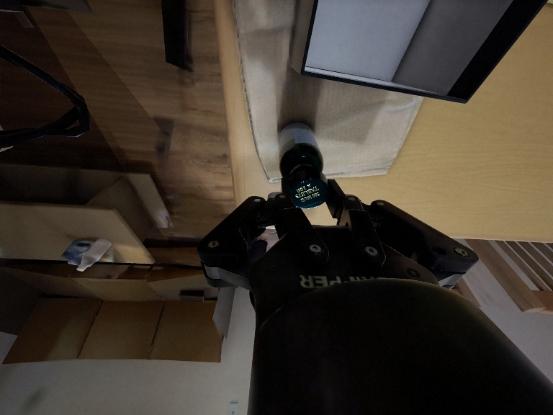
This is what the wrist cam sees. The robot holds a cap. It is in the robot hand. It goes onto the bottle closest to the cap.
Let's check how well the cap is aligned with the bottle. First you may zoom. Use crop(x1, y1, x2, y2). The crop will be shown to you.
crop(260, 140, 360, 240)
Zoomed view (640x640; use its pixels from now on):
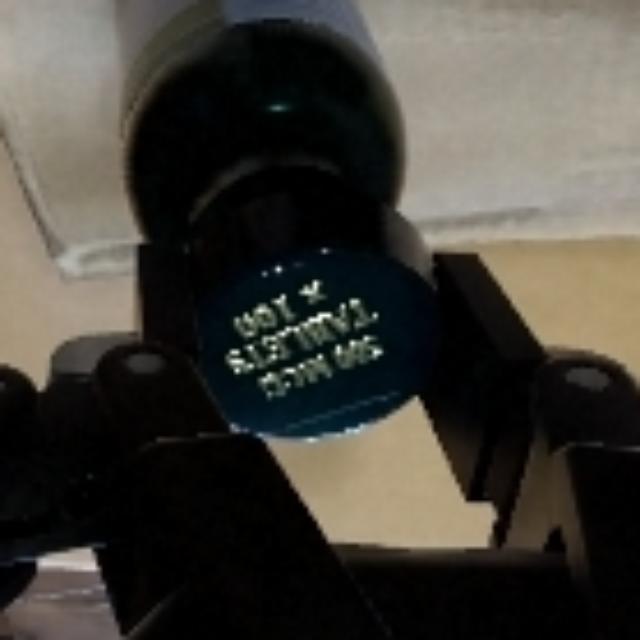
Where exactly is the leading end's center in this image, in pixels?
[301, 292]
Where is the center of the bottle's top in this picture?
[281, 252]
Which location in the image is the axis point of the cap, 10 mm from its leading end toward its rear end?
[307, 337]
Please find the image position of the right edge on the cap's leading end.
[433, 265]
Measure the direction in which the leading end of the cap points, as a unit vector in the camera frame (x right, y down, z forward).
[0.03, -0.75, 0.66]
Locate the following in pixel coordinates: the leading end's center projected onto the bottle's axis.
[287, 278]
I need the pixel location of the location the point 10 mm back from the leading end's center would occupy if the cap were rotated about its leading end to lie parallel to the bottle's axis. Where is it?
[310, 332]
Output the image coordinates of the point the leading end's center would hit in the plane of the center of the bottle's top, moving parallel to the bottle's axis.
[295, 266]
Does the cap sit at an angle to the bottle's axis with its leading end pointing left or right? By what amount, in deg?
Right, 3°
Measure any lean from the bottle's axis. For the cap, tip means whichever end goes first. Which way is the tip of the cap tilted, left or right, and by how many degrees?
Right, 3 degrees
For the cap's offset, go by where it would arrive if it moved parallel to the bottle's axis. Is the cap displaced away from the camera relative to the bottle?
Yes
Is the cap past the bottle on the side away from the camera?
Yes
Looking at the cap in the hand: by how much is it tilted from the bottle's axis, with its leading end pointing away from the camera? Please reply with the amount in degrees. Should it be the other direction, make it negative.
-5
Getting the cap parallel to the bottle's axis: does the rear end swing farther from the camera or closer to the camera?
Closer
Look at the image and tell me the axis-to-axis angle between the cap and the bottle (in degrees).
6°
